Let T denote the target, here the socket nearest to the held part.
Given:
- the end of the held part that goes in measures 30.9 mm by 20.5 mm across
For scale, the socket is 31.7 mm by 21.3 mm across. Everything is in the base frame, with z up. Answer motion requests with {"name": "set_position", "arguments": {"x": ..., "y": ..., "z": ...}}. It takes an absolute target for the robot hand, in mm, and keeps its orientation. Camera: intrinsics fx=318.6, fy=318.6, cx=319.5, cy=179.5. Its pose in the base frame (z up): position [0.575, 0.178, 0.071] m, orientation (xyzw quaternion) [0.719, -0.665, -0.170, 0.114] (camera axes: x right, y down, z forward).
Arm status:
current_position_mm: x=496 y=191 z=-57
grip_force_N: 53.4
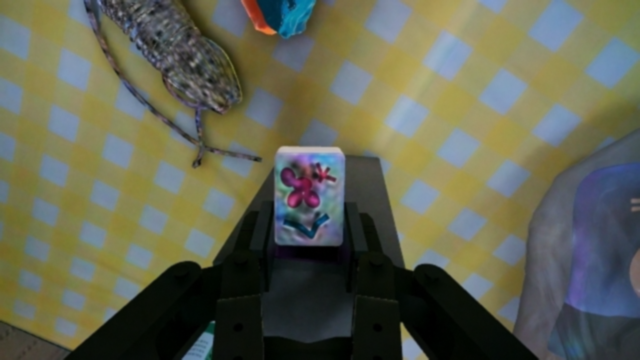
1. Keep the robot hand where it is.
{"name": "set_position", "arguments": {"x": 496, "y": 191, "z": -57}}
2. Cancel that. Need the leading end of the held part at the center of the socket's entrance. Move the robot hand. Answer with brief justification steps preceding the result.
Now at x=496 y=191 z=-57
Move by x=-5 y=1 z=0
x: 496 - 5 = 491
y: 191 + 1 = 192
z: -57 + 0 = -57
=> {"name": "set_position", "arguments": {"x": 491, "y": 192, "z": -57}}
